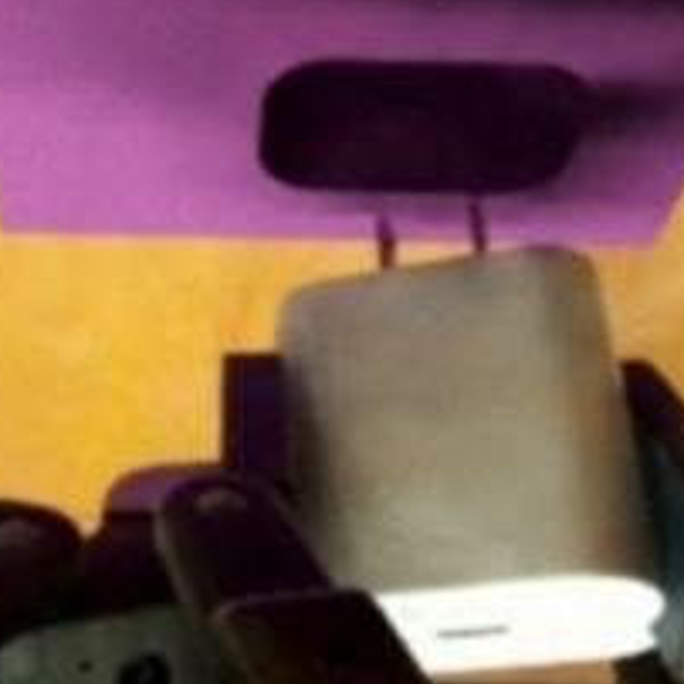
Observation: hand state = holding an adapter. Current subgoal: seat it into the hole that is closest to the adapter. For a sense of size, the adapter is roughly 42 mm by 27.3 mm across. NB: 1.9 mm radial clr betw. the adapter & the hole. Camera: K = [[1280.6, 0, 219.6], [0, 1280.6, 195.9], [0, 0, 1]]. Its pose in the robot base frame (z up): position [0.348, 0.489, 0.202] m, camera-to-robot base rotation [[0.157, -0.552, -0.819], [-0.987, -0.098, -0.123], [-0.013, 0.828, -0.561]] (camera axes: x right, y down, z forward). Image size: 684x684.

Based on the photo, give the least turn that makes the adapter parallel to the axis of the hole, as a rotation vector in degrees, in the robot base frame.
[1, -2, 0]
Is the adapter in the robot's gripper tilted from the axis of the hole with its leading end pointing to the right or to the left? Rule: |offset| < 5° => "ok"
ok
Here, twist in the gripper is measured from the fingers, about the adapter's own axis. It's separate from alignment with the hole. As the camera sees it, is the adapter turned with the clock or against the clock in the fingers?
against
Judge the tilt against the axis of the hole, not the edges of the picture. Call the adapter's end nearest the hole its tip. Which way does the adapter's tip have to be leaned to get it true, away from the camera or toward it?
Toward
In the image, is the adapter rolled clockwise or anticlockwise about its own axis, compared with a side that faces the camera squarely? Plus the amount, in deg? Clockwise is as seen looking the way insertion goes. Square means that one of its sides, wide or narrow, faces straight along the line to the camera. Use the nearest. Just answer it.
8.4° anticlockwise
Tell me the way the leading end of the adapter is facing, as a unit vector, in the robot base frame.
[-0.04, -0.01, -1.00]
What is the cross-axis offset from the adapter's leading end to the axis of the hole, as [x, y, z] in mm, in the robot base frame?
[2.9, 1.3, 0.0]
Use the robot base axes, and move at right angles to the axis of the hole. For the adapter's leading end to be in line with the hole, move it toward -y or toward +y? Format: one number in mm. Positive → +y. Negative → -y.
1.3
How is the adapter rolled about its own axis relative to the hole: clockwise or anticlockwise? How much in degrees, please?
20.4° anticlockwise
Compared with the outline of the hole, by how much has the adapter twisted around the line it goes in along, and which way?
Anticlockwise, 20.4°.
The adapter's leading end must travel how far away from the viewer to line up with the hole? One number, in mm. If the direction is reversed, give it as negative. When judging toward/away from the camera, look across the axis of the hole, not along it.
-3.2
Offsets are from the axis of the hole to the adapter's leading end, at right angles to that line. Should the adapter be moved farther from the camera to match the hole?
No
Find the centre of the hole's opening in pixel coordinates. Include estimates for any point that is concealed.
x=420, y=131
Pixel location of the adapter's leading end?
x=430, y=215
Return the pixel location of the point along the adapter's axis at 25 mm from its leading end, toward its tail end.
x=446, y=375
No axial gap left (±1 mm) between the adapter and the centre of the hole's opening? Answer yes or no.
No
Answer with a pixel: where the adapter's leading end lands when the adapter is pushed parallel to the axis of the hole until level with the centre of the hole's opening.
x=423, y=144
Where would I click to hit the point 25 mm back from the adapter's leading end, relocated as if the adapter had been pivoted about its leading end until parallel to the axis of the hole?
x=445, y=379
